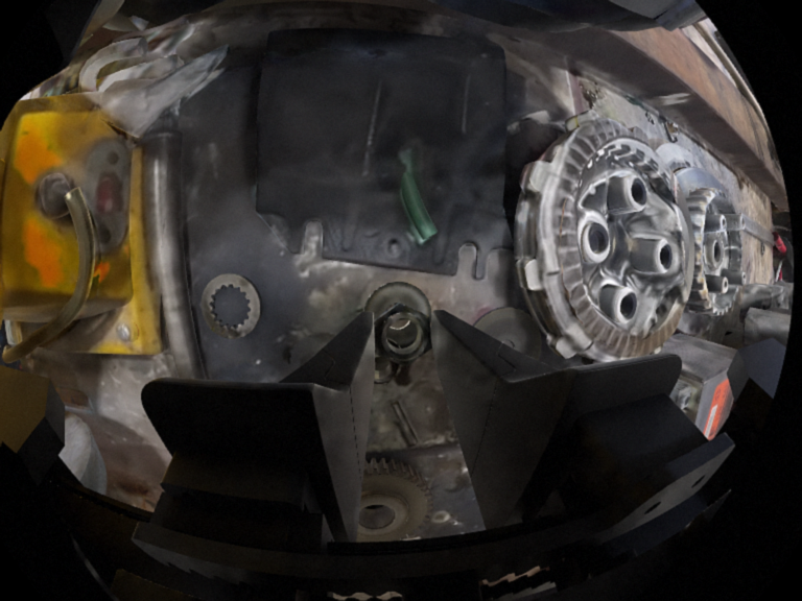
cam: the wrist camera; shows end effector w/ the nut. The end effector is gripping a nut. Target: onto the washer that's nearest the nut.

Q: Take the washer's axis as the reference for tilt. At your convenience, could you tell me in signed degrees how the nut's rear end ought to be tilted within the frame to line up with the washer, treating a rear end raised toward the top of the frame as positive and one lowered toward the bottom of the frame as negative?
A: -5°

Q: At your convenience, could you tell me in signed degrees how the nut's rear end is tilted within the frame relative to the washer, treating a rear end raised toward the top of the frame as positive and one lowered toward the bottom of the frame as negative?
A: +5°

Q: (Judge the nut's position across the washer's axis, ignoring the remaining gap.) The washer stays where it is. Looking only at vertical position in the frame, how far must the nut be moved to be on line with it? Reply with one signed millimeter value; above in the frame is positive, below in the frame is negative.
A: +3 mm

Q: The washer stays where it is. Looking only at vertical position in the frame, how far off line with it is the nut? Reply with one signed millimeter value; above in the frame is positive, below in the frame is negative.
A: -3 mm

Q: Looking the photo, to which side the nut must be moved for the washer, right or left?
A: Right

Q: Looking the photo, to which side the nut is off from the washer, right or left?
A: Left

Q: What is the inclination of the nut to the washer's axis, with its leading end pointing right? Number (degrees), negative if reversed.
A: 5

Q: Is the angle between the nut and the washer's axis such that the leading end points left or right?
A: right
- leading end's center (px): [401, 332]
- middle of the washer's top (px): [398, 316]
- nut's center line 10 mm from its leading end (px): [403, 337]
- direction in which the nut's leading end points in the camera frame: [-0.08, -0.06, 1.00]
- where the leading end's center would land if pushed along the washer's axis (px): [395, 323]
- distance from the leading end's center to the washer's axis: 3 mm
